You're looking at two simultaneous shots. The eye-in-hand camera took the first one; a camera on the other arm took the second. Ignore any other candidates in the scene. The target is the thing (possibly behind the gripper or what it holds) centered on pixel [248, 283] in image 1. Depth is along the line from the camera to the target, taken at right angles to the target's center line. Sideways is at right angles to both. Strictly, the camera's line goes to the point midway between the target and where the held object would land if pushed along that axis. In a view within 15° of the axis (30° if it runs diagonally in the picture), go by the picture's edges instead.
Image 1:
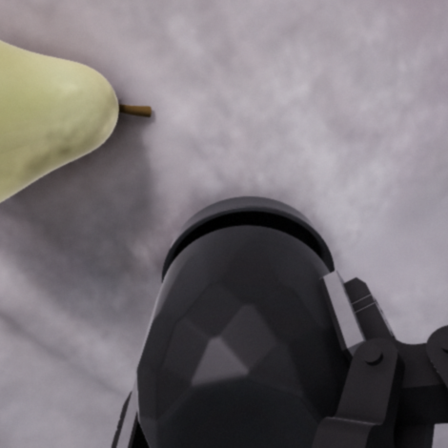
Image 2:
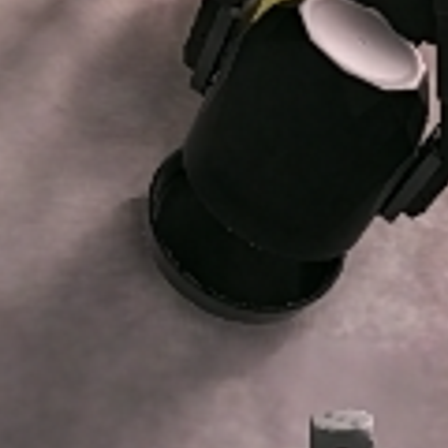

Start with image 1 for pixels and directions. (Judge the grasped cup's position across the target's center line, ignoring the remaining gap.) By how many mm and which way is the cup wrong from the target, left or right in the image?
1.2 mm left

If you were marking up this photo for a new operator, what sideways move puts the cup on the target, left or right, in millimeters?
Right, 1.2 mm

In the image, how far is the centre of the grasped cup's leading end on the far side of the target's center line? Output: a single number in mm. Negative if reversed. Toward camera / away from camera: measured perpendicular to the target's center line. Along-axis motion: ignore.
-4.8

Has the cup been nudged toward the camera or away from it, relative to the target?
Toward it

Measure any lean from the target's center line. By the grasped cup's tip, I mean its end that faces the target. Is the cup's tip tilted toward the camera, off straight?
No.

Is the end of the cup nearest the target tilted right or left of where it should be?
right

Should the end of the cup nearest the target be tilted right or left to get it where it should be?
left
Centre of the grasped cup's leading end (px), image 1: [248, 307]
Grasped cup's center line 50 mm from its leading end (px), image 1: [245, 400]
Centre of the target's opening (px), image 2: [252, 219]
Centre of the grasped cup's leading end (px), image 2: [278, 181]
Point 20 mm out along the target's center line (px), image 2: [268, 190]
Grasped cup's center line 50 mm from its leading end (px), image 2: [338, 80]
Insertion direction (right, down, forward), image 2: [-0.40, 0.43, 0.81]
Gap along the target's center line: 21.9 mm
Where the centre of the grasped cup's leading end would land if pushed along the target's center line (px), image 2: [259, 213]
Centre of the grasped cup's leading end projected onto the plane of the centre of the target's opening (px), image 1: [245, 275]
